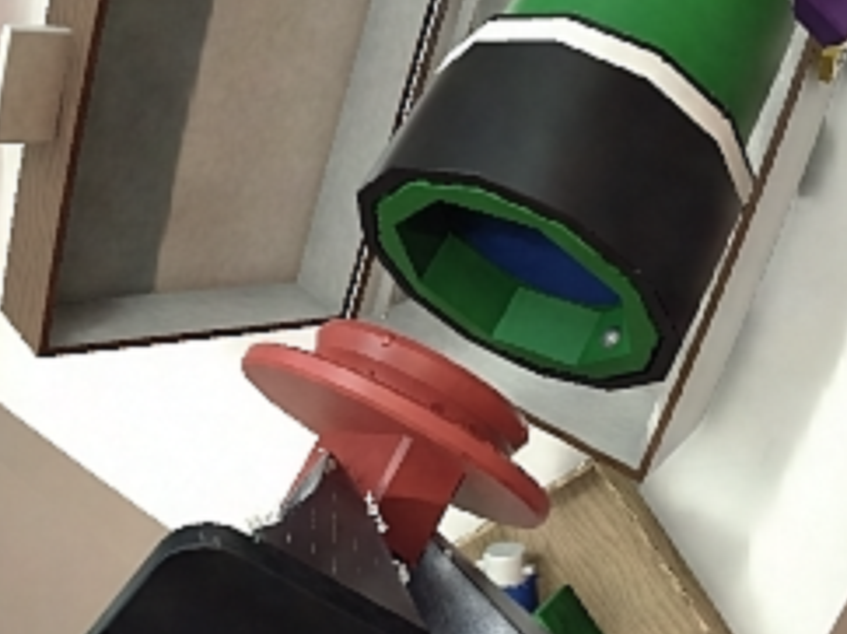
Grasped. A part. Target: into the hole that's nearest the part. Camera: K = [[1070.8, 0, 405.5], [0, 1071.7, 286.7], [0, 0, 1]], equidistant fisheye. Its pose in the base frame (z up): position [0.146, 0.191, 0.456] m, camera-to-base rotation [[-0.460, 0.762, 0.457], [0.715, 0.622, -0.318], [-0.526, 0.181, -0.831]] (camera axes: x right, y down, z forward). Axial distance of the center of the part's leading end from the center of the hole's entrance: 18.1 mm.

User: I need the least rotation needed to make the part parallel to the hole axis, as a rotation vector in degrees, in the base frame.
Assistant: [2, -5, 0]
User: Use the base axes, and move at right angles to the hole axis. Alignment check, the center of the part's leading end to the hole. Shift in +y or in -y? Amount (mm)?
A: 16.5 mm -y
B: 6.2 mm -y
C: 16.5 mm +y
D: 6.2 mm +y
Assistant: D
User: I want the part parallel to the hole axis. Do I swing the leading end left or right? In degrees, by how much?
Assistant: 2 degrees right
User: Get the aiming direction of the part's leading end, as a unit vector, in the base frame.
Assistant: [-0.71, -0.28, -0.64]
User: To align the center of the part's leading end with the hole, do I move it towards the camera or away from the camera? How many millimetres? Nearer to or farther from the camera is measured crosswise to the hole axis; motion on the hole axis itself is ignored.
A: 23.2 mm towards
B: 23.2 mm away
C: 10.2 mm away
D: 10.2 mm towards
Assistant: D
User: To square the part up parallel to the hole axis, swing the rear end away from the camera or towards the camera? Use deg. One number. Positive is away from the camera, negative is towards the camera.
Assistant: -5
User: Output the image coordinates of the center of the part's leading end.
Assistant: (426, 379)
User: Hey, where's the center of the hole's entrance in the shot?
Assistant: (511, 288)
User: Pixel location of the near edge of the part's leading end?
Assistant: (440, 351)
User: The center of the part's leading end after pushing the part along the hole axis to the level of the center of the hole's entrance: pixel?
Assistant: (474, 296)
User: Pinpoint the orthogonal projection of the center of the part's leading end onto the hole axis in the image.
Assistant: (461, 376)
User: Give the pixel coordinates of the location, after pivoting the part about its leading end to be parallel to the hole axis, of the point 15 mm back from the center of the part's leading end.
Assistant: (383, 452)
